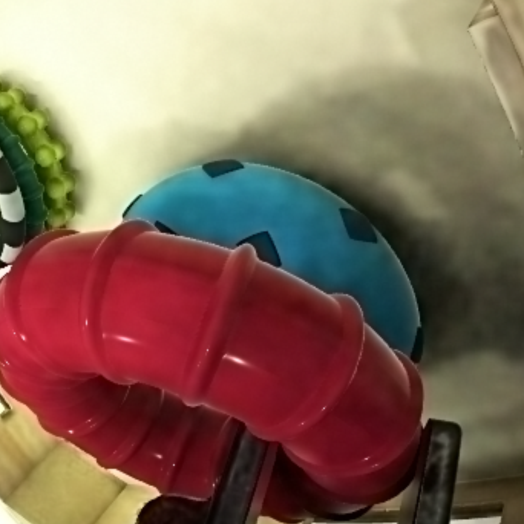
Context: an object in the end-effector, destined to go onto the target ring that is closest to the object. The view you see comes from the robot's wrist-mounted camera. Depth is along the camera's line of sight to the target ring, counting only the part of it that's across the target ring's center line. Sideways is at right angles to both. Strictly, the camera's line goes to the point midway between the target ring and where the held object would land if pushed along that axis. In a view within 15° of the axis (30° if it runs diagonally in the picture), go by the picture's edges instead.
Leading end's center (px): [216, 347]
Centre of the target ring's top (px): [231, 351]
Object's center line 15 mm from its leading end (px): [193, 405]
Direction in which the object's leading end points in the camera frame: [0.28, -0.63, 0.72]
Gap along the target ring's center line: 21.5 mm
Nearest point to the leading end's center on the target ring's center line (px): [192, 403]
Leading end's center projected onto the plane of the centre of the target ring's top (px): [257, 294]
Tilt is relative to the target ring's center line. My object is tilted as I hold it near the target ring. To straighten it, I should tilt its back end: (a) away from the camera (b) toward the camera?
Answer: b
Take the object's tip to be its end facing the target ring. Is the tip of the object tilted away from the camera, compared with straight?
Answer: No
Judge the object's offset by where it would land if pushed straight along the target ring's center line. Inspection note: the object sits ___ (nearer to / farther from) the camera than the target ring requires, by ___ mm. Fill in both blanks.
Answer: Nearer to, 23.8 mm
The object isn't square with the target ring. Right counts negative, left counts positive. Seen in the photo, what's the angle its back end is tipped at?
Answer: -14°
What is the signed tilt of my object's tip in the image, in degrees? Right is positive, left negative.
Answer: -14°
